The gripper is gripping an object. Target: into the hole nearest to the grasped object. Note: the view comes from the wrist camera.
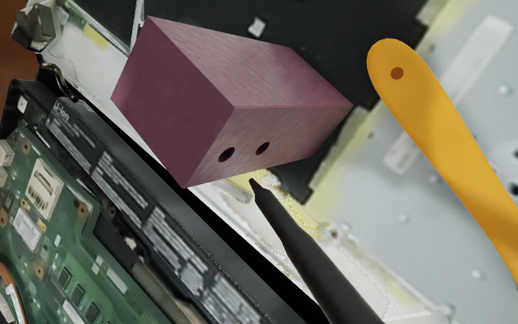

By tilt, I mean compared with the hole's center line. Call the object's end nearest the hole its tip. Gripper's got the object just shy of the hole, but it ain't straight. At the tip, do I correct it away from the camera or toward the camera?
Toward
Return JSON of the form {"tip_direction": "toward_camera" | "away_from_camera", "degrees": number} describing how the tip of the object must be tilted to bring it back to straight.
{"tip_direction": "toward_camera", "degrees": 24.9}
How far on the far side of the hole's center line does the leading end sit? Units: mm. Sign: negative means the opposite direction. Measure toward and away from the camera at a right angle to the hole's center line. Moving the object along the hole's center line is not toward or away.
-3
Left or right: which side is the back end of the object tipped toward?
Left
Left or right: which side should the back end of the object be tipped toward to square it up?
Right
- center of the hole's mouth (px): (226, 154)
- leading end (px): (251, 180)
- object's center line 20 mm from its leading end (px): (290, 233)
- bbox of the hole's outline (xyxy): [217, 146, 234, 162]
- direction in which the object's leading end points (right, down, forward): [-0.45, -0.56, 0.70]
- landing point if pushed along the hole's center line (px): (224, 150)
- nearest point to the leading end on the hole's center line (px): (252, 183)
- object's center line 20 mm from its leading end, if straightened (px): (303, 239)
